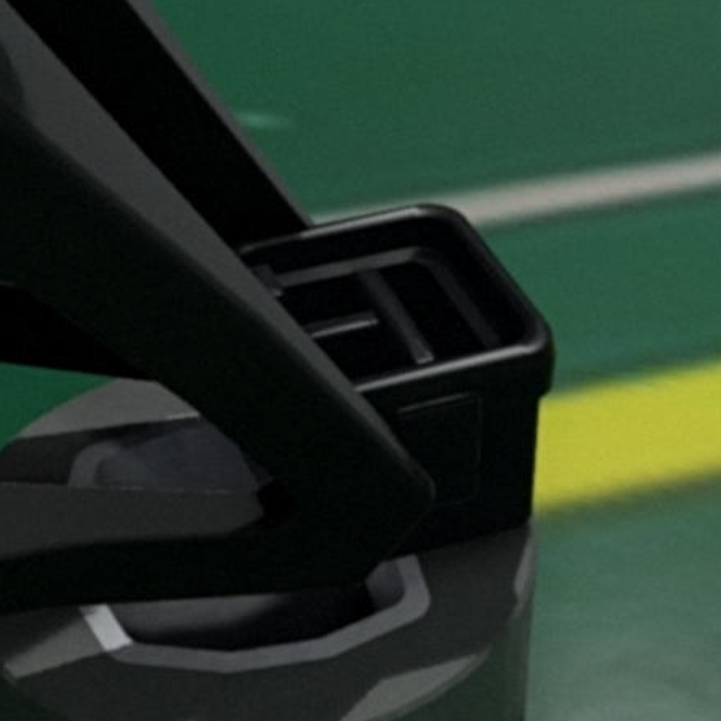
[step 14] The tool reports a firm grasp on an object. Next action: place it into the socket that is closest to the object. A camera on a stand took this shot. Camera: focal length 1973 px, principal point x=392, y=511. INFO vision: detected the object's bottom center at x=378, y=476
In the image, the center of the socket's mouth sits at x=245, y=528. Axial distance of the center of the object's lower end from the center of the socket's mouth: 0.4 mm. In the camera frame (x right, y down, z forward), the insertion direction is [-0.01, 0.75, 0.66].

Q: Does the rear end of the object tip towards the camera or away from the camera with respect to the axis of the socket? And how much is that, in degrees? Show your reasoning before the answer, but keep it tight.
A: Bottom at x=378, y=476
20 mm back along its center line: x=378, y=324
If it were straight, that would be at x=379, y=325
The difference has a component of 1.8 px away from the camera
At about 5.79 px/mm, that's 1.8 / 5.79 = 0.3 mm
Its rear end leans asin(0.3 / 20) = 1° that way, so its bottom points towards the camera
So: Away, 1°
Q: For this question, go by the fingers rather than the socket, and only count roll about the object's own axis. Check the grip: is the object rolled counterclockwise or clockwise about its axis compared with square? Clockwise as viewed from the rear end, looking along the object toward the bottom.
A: Counterclockwise
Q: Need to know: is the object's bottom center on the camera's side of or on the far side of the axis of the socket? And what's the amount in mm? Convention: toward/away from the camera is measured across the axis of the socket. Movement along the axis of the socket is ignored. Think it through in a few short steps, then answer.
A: Bottom at x=378, y=476, socket at x=245, y=528
Gap along the axis ≈ 0.4 mm
Pushed straight in, it lands at x=378, y=479
Its miss has a component of 45.7 px away from the camera
Scale that way ≈ 6.14 px/mm
Offset = 45.7 / 6.14 = 7.4 mm
So: Far side, 7.4 mm
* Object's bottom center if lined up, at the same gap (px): x=244, y=525
